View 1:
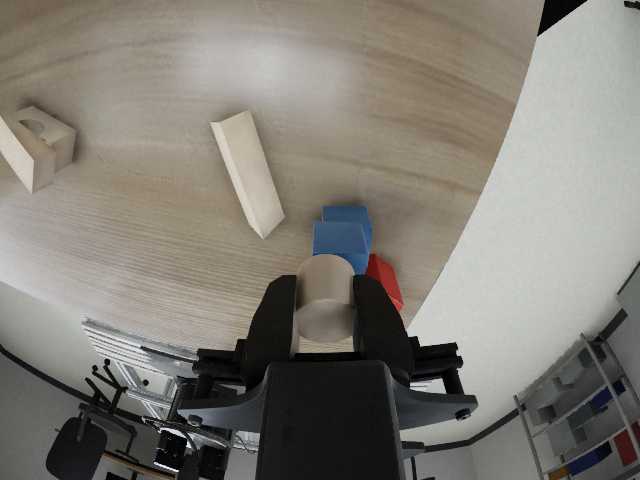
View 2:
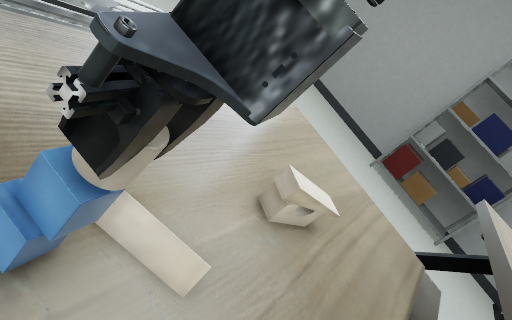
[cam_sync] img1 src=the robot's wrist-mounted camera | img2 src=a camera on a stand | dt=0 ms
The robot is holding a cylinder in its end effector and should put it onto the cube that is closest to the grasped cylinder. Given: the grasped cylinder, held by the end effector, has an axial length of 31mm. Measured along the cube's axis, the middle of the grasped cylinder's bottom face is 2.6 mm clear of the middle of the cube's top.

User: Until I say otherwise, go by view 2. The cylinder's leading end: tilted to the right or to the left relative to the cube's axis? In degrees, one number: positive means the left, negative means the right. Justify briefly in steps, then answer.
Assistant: Leading end at x=103, y=164
10 mm back along its center line: x=115, y=151
If it were straight, that would be at x=114, y=150
The difference has a component of 0.5 px to the right
At about 2.4 px/mm, that's 0.5 / 2.4 = 0.2 mm
Its back end leans asin(0.2 / 10) = 1° that way, so its leading end points to the left
Final answer: 1

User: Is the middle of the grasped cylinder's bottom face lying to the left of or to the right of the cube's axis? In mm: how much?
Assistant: 4.4 mm right

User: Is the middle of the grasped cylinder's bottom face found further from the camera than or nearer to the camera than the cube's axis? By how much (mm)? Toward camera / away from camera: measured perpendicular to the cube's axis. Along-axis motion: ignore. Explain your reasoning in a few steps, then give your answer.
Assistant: View 2: leading end at x=103, y=164, cube at x=87, y=169
View 1: leading end at x=325, y=276, cube at x=338, y=275
Let g be the gap along the axis, d the offset away from view 2's camera, and s the offset to the right in view 2
s ≈ 4.4 mm
In view 2 it looks 5.5 mm out along the axis: 0.73 g + 0.68 d - 0.01 s = 5.5
In view 1 it looks -6.6 mm across the axis (right is positive): -0.93 d - 0.35 s = -6.6
Solving: g = 2.5 mm, d = 5.4 mm
Final answer: 5.4 mm further

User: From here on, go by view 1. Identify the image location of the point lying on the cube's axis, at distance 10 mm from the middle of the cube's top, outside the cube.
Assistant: x=339, y=289

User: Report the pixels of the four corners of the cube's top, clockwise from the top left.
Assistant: x=312, y=252, x=368, y=253, x=361, y=295, x=311, y=294

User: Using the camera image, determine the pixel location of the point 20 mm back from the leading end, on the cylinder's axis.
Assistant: x=325, y=305

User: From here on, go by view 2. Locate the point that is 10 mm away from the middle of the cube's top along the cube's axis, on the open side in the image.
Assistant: x=97, y=155

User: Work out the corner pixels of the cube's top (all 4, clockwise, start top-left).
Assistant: x=39, y=150, x=92, y=139, x=129, y=186, x=80, y=204

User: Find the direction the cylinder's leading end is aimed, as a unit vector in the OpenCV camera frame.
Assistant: [-0.68, 0.60, 0.43]

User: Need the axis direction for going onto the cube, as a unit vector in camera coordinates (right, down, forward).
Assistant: [-0.66, 0.62, 0.43]

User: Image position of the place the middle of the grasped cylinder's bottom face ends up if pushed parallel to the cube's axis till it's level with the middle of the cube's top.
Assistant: x=101, y=168

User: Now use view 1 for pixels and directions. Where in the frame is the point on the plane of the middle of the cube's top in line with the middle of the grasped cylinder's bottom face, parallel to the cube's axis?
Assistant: x=325, y=273

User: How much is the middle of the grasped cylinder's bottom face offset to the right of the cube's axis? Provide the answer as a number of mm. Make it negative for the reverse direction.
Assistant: -6.7

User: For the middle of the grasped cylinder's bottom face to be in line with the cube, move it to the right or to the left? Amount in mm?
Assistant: 6.7 mm right

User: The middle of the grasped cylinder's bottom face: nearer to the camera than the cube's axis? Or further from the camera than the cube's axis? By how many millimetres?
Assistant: 2.0 mm nearer

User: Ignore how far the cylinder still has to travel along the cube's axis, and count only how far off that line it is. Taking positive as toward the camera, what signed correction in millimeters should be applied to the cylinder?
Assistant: -2.0 mm
